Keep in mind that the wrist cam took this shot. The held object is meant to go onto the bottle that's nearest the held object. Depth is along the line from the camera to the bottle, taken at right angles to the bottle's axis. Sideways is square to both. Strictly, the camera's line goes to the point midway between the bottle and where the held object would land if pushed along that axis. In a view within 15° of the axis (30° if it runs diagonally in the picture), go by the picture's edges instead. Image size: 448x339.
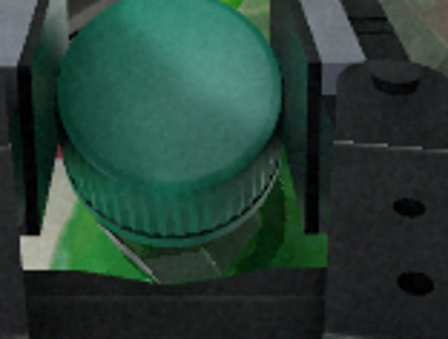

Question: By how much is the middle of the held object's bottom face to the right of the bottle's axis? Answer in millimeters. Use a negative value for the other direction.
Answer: +3.6
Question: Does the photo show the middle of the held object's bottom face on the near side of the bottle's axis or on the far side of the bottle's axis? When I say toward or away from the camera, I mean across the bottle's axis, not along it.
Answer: Near side
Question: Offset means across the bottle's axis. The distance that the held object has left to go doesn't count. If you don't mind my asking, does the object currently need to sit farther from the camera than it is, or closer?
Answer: farther
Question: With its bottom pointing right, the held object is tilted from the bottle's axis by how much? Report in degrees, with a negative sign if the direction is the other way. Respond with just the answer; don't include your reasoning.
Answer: -12
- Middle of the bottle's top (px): (167, 178)
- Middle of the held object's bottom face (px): (171, 138)
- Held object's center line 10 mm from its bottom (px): (169, 105)
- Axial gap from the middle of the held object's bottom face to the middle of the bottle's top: 19.0 mm
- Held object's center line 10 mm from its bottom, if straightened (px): (153, 107)
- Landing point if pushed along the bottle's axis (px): (200, 188)
